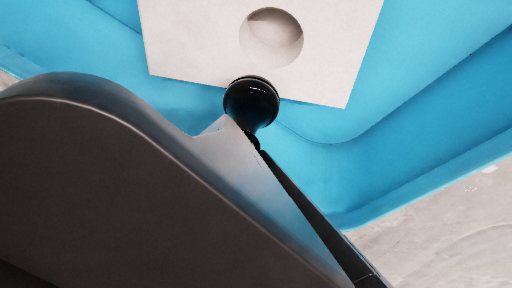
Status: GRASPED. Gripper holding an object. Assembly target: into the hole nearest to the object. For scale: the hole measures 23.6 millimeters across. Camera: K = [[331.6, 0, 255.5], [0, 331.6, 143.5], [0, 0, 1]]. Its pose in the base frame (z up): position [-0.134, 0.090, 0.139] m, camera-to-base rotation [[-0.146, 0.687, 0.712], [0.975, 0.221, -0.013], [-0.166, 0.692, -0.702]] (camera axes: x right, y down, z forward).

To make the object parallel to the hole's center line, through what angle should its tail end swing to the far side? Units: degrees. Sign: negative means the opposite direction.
2
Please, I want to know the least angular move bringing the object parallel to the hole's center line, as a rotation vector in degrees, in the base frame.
[0, 2, 0]
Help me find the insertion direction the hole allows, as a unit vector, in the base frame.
[0.00, 0.00, -1.00]
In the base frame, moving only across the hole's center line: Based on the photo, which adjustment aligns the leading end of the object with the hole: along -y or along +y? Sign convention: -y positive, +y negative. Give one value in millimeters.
-1.5
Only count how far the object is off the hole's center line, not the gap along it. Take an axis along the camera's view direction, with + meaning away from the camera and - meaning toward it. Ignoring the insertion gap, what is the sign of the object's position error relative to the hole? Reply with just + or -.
+
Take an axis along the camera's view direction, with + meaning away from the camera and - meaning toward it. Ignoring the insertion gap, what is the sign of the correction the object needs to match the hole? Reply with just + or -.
-
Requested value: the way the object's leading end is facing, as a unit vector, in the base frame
[0.03, 0.00, -1.00]
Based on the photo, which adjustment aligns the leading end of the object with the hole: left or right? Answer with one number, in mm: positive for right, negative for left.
0.4
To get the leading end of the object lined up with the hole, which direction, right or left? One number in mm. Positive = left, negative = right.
-0.4
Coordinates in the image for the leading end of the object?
(253, 97)
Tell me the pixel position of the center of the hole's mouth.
(270, 39)
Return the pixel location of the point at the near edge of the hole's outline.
(279, 8)
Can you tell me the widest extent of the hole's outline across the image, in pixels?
66 px
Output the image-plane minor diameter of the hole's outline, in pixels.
61 px
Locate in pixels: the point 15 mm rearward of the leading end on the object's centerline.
(245, 124)
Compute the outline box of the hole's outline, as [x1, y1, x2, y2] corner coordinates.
[238, 7, 303, 68]
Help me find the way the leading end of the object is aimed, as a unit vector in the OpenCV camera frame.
[0.16, -0.67, 0.72]
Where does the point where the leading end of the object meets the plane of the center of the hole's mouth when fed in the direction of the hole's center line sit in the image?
(260, 71)
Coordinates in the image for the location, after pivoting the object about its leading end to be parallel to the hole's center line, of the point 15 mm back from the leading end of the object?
(245, 125)
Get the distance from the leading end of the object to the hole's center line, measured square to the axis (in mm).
13.8 mm
